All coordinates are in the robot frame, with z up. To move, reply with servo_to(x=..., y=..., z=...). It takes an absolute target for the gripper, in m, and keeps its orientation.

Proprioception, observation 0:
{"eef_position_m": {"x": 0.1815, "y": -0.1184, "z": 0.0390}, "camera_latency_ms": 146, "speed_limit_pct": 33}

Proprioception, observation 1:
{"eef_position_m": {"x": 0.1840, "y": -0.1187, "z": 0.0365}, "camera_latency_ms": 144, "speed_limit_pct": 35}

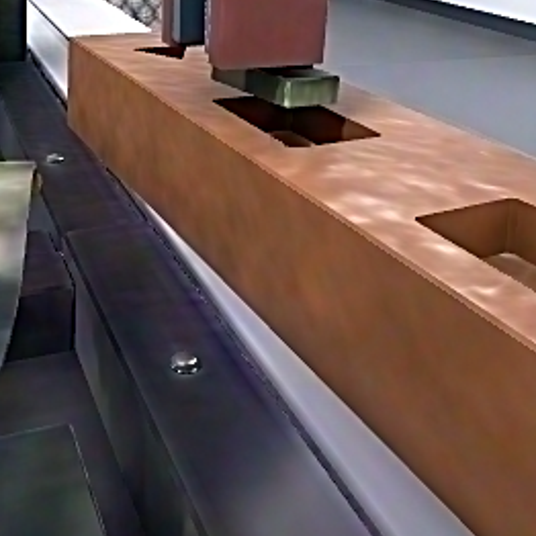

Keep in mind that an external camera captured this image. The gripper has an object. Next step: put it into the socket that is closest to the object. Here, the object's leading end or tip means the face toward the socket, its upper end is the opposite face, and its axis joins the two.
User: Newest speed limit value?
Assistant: 35%
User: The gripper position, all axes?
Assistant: {"x": 0.1840, "y": -0.1187, "z": 0.0365}
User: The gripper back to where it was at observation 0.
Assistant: servo_to(x=0.1815, y=-0.1184, z=0.0390)
